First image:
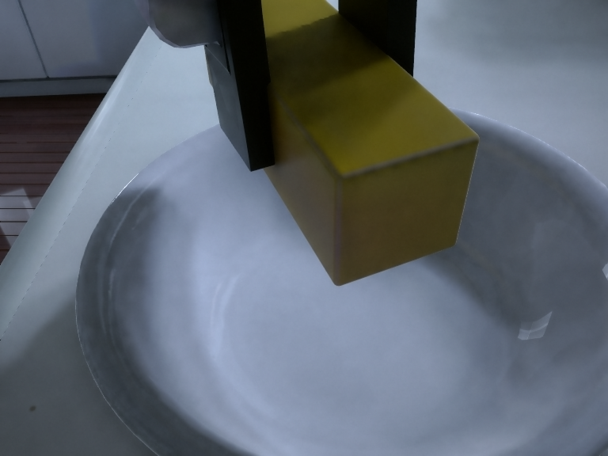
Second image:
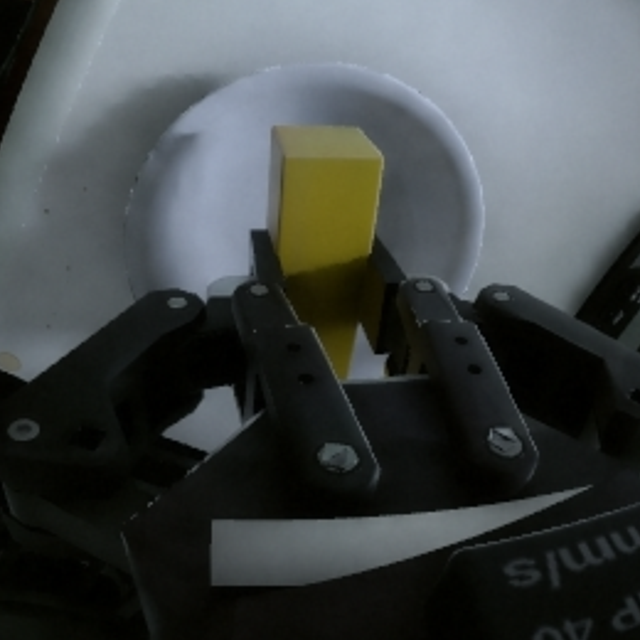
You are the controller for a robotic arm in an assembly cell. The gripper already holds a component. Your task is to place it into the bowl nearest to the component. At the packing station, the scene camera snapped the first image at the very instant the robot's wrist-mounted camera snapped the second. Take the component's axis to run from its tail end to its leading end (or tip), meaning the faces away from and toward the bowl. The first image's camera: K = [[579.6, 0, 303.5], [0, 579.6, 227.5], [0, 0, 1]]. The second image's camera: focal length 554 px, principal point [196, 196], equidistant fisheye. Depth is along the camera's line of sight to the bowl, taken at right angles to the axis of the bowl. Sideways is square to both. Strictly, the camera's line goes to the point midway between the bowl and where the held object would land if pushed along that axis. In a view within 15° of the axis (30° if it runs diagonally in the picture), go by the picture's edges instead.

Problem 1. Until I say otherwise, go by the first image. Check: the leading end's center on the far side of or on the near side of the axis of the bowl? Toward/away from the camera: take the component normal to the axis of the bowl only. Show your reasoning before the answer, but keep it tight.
The first image: leading end at [312, 151], bowl at [359, 232]
The second image: leading end at [305, 247], bowl at [313, 252]
Let g be the gap along the axis, d the offset away from the first image's camera, and s the offset to the right in the first image
s ≈ -11.3 mm
In the first image it looks 18.9 mm out along the axis: 0.74 g + 0.67 d + 0.04 s = 18.9
In the second image it looks -2.4 mm out along the axis: 0.48 g - 0.57 d + 0.66 s = -2.4
Solving: g = 19.4 mm, d = 7.5 mm
Answer: far side

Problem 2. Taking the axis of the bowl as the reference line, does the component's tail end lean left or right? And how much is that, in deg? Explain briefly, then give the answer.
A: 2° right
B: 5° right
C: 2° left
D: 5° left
Leading end at [312, 151]
20 mm back along its center line: [311, 75]
If it were straight, that would be at [309, 74]
The difference has a component of 2.6 px right
At about 4.67 px/mm, that's 2.6 / 4.67 = 0.6 mm
Its tail end leans asin(0.6 / 20) = 2° that way, so its leading end points left
Answer: A
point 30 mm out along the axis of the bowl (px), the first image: [362, 129]
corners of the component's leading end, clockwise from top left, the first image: [208, 83], [297, 63], [457, 247], [335, 290]
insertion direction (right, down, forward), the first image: [0.04, 0.74, 0.67]
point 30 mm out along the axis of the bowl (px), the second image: [329, 295]
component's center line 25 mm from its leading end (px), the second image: [319, 290]
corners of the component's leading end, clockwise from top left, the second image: [270, 124], [359, 126], [330, 345], [257, 347]
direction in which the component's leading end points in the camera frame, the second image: [0.01, -0.40, 0.92]
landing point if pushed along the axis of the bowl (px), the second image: [296, 223]
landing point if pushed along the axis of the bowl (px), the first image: [314, 213]

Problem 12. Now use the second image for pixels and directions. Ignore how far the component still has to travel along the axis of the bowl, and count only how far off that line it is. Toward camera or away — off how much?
13.4 mm toward the camera.

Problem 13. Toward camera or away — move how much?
13.4 mm away from the camera.
